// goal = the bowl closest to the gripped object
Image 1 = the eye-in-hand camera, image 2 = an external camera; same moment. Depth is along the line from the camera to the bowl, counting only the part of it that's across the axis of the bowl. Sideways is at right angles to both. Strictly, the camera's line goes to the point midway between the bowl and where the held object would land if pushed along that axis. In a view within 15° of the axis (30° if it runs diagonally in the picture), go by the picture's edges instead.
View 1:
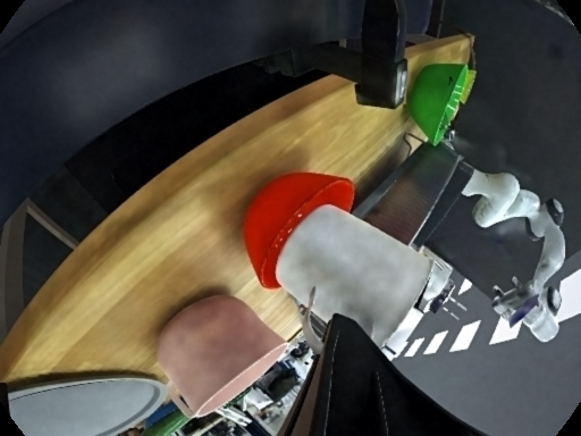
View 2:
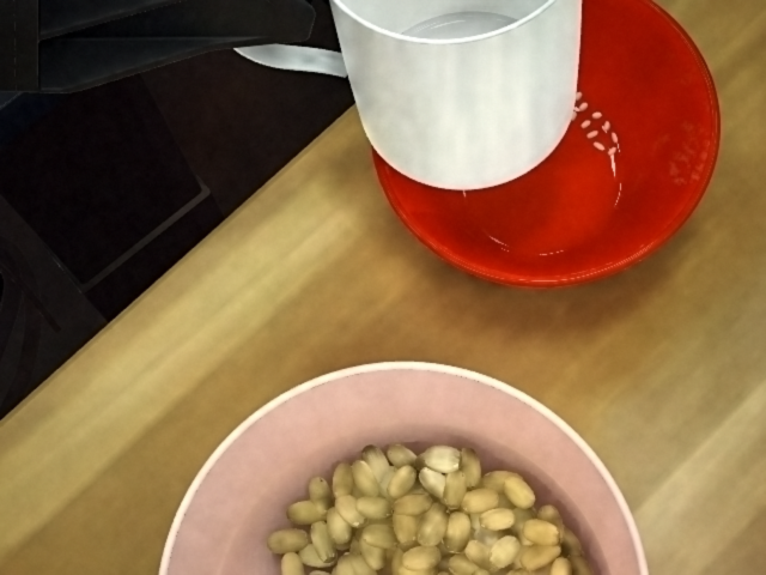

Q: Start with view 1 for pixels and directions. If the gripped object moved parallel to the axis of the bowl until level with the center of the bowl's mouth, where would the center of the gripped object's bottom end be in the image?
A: [298, 238]
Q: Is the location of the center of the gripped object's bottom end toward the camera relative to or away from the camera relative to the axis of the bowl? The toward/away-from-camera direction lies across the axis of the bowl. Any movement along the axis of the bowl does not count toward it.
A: Toward
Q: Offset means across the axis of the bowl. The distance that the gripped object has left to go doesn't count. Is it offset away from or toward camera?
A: Toward
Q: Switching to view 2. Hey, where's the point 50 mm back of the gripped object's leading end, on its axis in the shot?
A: [456, 1]
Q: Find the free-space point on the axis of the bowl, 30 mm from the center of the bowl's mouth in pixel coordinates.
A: [541, 73]
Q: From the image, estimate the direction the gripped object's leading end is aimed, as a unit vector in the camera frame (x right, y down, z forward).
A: [0.11, 0.44, 0.89]
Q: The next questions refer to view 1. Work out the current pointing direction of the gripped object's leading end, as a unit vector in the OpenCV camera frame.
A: [-0.74, -0.47, 0.48]
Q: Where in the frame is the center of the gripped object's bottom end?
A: [306, 244]
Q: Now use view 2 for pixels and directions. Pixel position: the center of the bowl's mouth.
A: [541, 121]
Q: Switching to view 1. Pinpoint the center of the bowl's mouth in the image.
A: [311, 238]
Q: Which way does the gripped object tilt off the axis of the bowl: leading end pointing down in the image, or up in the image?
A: Down
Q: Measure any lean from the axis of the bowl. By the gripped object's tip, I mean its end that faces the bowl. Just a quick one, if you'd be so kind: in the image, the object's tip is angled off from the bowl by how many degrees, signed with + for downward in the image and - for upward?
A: +5.0°
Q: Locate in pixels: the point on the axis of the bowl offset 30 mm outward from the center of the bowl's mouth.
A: [340, 261]
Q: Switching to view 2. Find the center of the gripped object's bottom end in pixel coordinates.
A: [467, 102]
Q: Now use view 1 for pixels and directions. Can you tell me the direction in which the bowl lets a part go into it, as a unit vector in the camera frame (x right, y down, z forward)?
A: [-0.70, -0.56, 0.44]
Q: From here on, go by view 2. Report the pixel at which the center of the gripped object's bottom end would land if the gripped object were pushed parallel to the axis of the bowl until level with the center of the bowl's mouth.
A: [468, 113]
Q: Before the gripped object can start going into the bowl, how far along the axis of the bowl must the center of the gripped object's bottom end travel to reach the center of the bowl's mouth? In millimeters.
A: 7.5 mm
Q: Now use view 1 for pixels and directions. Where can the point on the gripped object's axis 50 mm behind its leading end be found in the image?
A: [364, 283]
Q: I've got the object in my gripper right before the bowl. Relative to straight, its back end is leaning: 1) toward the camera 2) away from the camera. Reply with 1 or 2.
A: 1
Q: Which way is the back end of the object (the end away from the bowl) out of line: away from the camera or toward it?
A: Toward it
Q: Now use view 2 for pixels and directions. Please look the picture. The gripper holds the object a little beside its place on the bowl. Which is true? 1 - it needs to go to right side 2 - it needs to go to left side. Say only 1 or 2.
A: 1
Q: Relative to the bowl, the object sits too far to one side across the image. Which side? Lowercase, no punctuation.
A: left
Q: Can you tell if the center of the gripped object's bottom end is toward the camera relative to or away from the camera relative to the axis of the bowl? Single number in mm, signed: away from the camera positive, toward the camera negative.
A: 4.3
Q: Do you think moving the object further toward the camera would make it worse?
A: No
